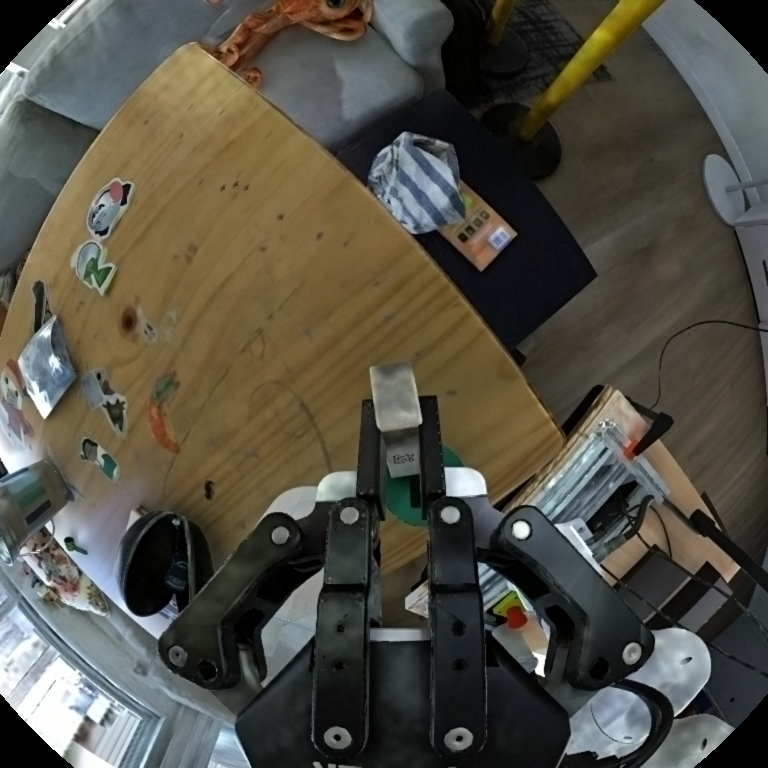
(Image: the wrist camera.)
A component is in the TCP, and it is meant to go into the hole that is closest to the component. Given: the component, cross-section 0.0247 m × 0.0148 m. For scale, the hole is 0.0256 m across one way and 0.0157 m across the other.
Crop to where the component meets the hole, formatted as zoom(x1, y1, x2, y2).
zoom(280, 380, 470, 570)
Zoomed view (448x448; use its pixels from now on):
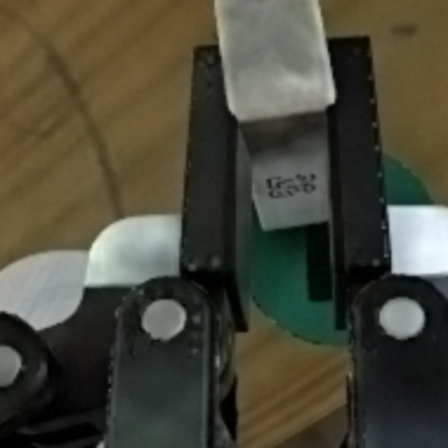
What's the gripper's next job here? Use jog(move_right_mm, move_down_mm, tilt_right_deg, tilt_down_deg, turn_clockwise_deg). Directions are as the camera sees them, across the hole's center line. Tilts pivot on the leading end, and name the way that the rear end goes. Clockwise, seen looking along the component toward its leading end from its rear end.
jog(11.8, 15.9, 1, 5, 7)
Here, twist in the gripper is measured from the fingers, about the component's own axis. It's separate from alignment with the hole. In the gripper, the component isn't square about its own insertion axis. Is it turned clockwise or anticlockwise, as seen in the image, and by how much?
anticlockwise, 7°
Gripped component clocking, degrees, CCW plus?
+7°
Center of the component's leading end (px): (287, 174)
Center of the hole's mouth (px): (341, 243)
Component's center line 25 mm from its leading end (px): (283, 141)
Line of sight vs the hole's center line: 6°
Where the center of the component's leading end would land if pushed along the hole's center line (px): (287, 175)
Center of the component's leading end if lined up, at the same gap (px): (341, 243)
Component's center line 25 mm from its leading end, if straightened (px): (285, 152)
